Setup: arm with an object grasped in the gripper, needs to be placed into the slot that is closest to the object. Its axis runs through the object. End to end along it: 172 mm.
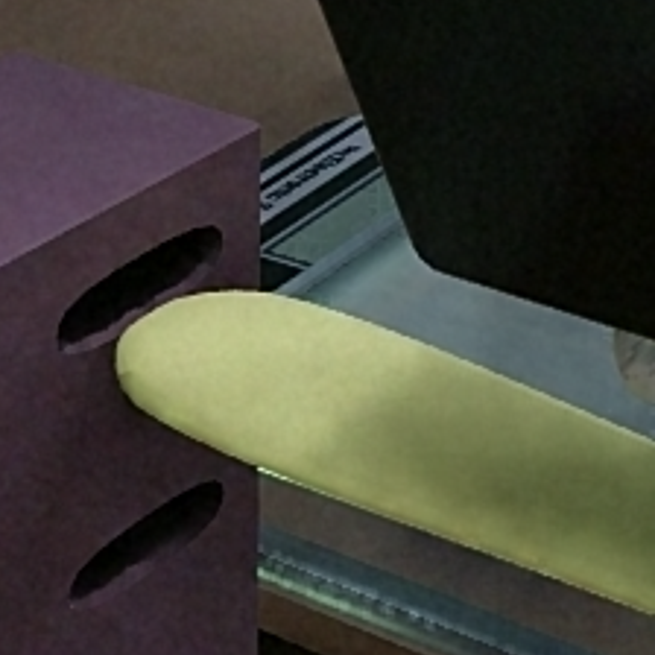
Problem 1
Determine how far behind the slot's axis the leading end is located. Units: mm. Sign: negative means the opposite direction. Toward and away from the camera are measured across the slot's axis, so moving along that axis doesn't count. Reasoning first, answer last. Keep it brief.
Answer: Leading end at [142, 323], slot at [142, 288]
Gap along the axis ≈ 0.1 mm
Pushed straight in, it lands at [141, 323]
Its miss has a component of 12.5 px away from the viewer
Scale that way ≈ 6.07 px/mm
Offset = 12.5 / 6.07 = 2.1 mm
So: +2.1
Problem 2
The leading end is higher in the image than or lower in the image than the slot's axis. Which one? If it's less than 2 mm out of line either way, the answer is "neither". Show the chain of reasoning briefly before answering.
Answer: Leading end at [142, 323], slot at [142, 288]
Gap along the axis ≈ 0.1 mm
Pushed straight in, it lands at [141, 323]
Its miss has a component of 32.6 px toward the bottom of the picture
Scale that way ≈ 10.43 px/mm
Offset = 32.6 / 10.43 = 3.1 mm
So: lower
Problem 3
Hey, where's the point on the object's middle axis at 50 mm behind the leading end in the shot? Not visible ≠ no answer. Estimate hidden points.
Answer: [626, 519]
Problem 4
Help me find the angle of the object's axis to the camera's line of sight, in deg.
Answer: 55°
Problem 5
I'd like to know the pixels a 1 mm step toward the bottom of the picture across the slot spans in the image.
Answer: 10.5
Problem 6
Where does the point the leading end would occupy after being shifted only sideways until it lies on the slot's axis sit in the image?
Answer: [143, 288]
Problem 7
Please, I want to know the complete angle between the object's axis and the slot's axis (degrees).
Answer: 0°
